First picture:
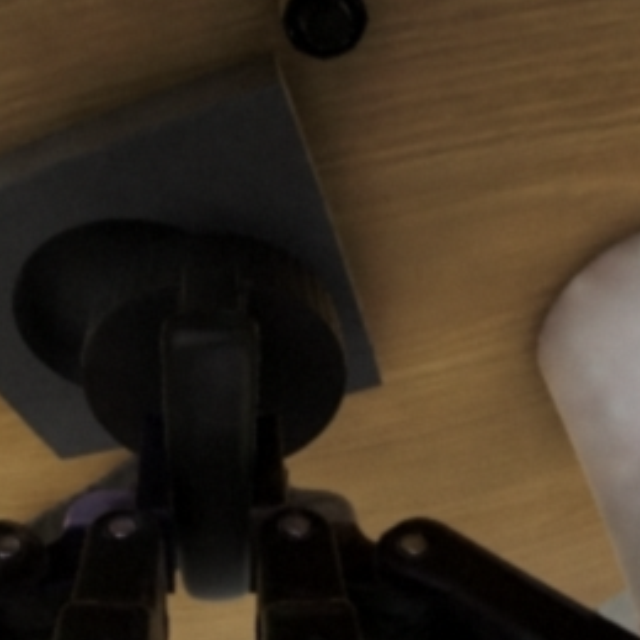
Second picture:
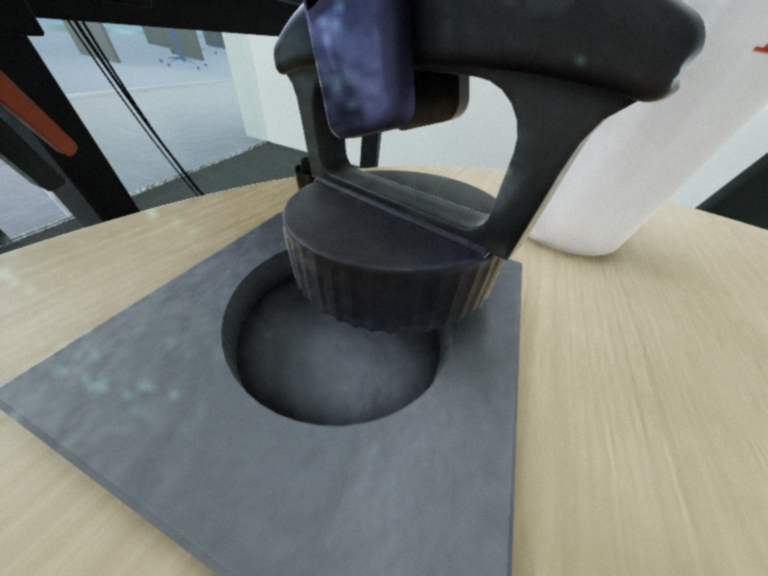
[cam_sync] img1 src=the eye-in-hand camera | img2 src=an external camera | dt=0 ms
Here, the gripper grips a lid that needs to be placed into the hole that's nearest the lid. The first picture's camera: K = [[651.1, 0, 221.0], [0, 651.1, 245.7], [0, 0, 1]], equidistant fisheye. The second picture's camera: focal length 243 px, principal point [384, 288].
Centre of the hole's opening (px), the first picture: [134, 321]
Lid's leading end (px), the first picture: [213, 338]
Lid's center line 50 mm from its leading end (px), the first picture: [212, 478]
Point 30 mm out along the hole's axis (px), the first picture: [125, 403]
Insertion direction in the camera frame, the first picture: [-0.02, -0.61, 0.79]
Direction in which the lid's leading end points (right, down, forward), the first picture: [-0.01, -0.50, 0.86]
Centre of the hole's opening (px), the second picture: [345, 304]
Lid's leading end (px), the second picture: [393, 259]
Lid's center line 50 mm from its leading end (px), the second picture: [404, 78]
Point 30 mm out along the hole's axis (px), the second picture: [347, 228]
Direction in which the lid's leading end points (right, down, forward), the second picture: [-0.03, 0.74, 0.67]
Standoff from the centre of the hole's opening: 7.7 mm
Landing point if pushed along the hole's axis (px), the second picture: [389, 274]
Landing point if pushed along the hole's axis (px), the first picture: [213, 318]
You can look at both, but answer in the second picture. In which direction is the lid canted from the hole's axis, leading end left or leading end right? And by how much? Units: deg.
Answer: Right, 6°
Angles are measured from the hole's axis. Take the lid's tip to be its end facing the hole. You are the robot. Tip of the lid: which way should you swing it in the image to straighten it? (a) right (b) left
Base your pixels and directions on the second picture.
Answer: b
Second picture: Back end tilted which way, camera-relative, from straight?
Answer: Away from the camera.
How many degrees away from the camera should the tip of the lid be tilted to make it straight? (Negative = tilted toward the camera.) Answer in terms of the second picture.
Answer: 5°
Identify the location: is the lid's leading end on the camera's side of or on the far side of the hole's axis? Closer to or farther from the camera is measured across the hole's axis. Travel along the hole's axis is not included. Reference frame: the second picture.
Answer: Far side
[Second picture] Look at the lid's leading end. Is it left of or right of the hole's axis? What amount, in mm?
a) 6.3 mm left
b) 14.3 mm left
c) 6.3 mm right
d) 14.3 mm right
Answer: d
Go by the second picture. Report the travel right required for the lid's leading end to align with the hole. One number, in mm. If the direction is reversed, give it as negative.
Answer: -14.3
